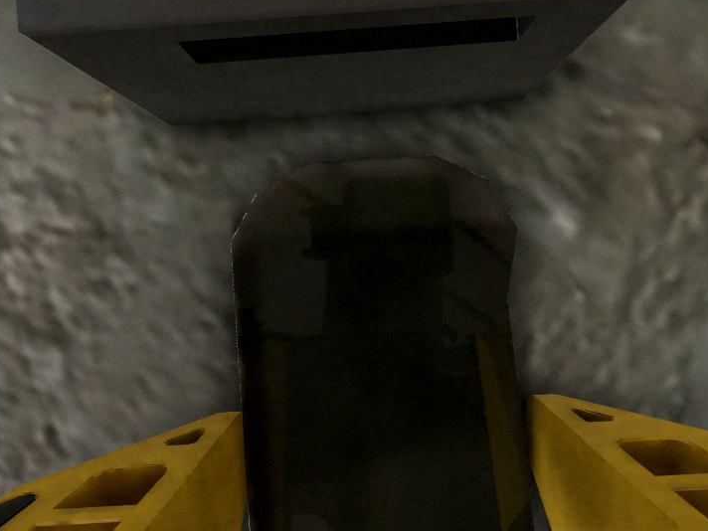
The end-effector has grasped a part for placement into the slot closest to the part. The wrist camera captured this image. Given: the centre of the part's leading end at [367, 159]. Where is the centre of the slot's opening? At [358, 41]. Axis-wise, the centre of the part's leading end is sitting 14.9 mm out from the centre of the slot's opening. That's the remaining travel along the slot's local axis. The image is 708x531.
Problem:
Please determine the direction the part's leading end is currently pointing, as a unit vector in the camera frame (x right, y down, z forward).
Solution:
[-0.08, -1.00, -0.02]
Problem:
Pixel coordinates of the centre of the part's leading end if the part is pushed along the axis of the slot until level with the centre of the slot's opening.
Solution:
[361, 85]
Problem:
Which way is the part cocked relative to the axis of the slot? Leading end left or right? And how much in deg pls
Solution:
0 degrees
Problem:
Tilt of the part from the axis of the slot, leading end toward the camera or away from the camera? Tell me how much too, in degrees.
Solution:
2 degrees toward
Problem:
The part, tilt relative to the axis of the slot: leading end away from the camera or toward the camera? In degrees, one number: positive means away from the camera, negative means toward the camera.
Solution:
-2
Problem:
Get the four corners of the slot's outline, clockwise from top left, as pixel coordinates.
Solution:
[177, 41], [537, 15], [518, 40], [197, 64]
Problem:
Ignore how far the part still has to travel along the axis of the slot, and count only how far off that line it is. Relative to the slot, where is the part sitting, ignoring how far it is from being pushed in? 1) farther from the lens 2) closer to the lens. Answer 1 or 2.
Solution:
1
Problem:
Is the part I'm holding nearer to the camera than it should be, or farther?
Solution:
It's farther than it should be.
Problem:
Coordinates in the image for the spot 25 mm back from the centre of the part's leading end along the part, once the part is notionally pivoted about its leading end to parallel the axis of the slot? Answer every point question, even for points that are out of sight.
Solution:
[376, 281]
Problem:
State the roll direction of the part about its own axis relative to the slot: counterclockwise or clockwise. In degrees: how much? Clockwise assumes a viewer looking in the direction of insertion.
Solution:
1 degree counterclockwise
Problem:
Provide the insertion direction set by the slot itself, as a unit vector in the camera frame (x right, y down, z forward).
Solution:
[-0.08, -1.00, 0.01]
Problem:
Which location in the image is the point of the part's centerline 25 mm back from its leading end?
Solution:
[376, 281]
